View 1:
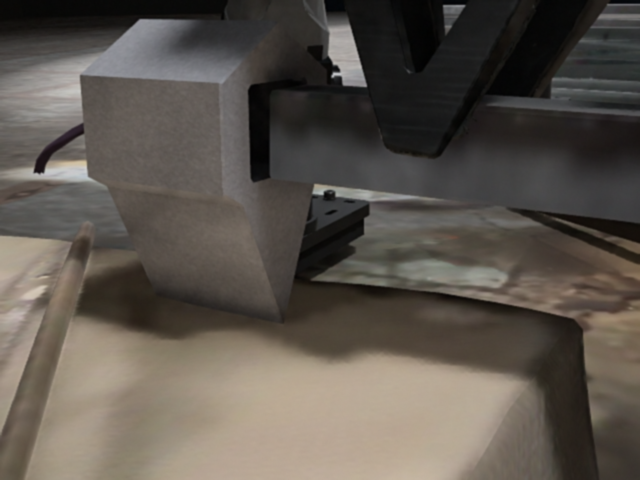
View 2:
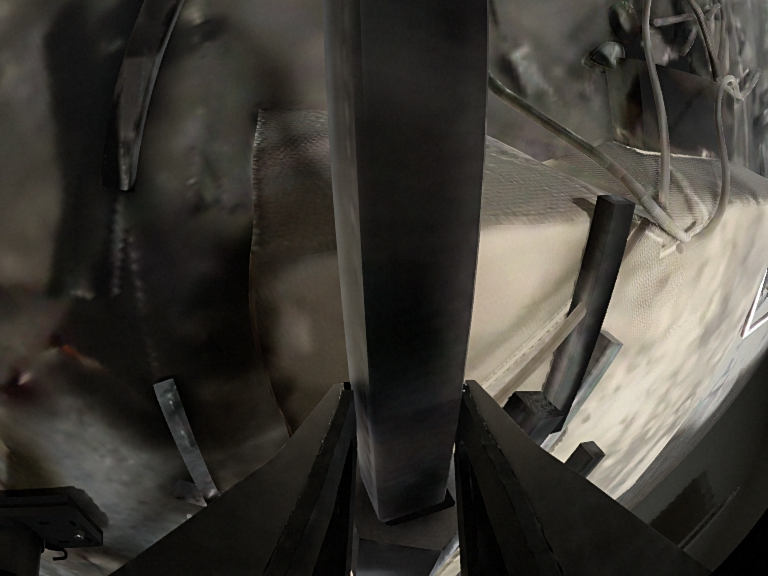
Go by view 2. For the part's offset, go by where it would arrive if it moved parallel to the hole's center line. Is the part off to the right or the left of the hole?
It's off to the left.

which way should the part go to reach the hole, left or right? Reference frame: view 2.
right

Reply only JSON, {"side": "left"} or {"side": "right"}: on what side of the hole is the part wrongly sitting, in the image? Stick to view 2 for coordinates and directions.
{"side": "left"}

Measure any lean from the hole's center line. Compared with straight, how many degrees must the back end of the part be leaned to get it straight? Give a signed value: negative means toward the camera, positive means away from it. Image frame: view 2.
+2°

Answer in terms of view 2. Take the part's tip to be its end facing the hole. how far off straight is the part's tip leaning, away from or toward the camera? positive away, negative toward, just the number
+2°

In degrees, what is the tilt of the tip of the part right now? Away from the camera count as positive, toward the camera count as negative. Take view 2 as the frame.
+2°

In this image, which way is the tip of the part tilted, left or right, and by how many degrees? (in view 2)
Right, 6 degrees

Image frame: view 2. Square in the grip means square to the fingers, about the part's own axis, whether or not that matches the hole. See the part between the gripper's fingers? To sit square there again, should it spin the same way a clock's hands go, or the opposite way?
It should spin the same way as a clock's hands, by 21°.

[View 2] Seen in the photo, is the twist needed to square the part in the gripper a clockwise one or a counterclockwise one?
It's a clockwise twist.

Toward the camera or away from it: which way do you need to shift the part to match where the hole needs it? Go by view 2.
Away

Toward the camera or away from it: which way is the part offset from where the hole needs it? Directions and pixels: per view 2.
Toward

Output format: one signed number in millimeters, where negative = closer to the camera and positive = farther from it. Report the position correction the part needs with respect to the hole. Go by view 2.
1.0
